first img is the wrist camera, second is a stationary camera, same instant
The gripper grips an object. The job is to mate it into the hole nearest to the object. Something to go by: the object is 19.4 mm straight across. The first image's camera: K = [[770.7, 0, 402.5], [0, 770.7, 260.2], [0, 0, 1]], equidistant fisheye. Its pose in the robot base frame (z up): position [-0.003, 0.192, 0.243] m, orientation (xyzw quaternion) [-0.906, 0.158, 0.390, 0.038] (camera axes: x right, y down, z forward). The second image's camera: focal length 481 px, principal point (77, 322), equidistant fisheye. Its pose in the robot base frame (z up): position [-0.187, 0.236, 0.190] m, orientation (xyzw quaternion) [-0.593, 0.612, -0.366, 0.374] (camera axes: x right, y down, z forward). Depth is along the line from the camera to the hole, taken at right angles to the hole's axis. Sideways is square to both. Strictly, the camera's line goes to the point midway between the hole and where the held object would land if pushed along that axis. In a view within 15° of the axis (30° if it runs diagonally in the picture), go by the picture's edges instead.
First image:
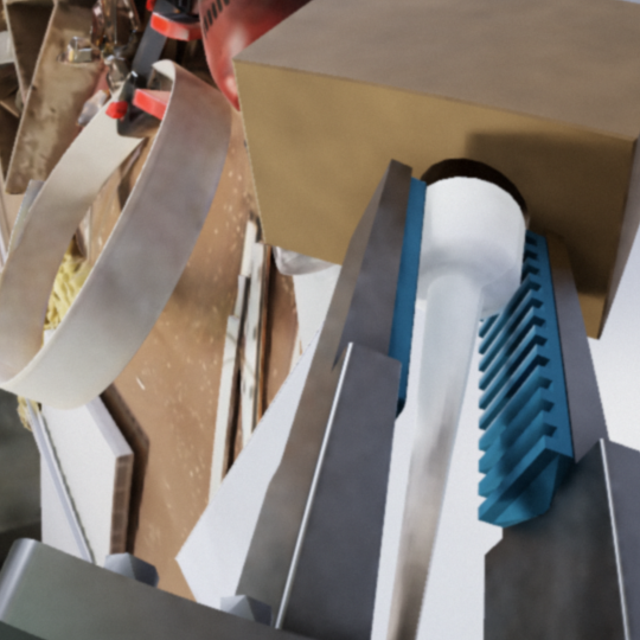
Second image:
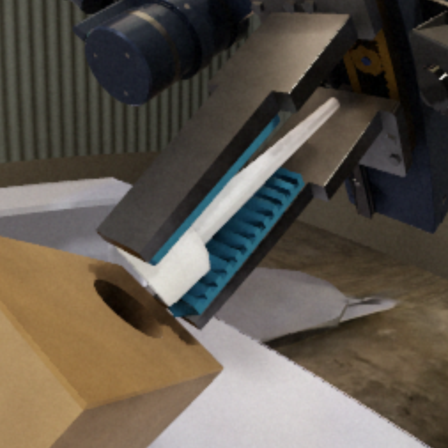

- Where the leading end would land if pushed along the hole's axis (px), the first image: (481, 198)
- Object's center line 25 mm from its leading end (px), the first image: (449, 340)
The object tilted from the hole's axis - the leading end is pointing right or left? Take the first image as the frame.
Left
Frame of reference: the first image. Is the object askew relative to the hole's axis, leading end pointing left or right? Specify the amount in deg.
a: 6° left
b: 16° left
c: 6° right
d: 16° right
b
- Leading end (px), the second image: (142, 276)
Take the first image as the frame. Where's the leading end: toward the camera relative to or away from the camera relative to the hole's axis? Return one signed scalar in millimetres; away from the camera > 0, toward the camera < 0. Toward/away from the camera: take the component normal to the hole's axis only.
-3.6
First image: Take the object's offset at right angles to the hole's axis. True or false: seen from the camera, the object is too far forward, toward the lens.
True
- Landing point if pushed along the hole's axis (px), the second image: (124, 299)
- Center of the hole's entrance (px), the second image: (129, 308)
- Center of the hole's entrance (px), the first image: (471, 210)
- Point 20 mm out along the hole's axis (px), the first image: (425, 282)
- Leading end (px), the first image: (466, 222)
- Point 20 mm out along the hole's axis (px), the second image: (182, 242)
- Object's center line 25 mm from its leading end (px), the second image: (218, 208)
